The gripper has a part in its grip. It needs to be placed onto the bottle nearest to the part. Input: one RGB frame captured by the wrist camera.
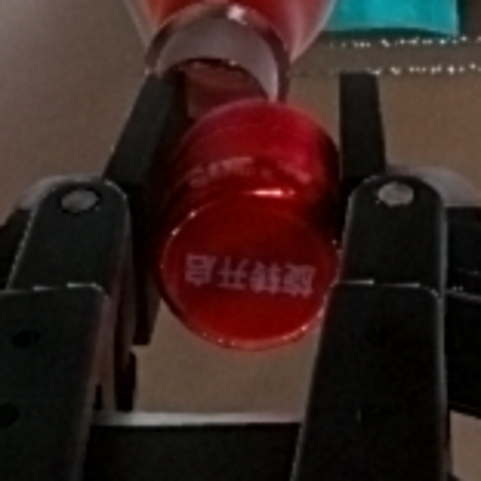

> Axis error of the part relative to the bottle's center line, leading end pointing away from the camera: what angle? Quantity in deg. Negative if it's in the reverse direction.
-6

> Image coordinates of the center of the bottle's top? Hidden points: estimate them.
(206, 121)

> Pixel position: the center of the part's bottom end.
(257, 178)

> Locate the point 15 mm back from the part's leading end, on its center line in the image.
(252, 251)

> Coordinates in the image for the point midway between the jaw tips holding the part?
(264, 132)

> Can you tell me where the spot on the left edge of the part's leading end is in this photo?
(170, 165)

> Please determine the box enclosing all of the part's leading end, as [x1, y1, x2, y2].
[169, 98, 345, 255]

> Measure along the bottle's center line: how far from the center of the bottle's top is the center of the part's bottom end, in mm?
14.6 mm

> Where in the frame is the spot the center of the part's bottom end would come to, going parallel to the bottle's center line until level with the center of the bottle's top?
(262, 128)
